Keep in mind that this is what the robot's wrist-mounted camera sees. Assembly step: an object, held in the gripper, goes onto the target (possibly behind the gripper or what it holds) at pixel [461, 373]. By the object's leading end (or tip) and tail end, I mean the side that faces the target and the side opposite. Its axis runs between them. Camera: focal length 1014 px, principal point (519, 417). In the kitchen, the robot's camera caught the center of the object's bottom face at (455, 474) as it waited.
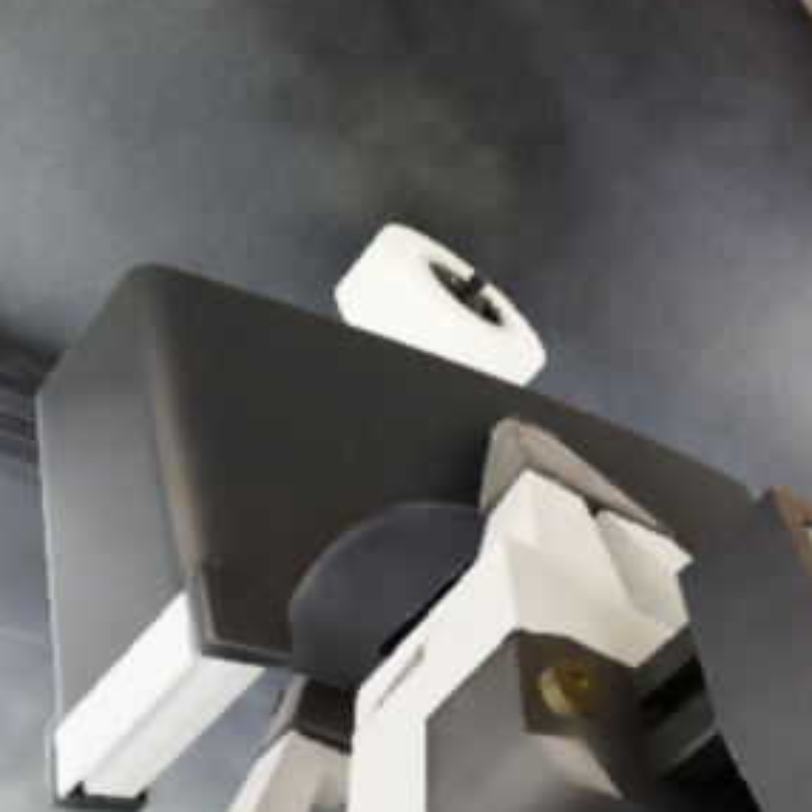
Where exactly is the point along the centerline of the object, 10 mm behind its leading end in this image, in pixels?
(470, 513)

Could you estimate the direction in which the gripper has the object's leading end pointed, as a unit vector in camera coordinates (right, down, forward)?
[-0.33, -0.69, 0.65]

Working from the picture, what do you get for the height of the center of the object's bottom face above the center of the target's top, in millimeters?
35.1

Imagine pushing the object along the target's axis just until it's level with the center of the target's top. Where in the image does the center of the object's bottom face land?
(431, 384)

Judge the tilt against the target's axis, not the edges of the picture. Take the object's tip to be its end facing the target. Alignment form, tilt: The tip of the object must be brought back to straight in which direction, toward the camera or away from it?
The tip must be brought back 14.5° away from the camera.

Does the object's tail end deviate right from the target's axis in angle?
yes

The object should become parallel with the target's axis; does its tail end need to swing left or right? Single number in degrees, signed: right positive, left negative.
-4.5
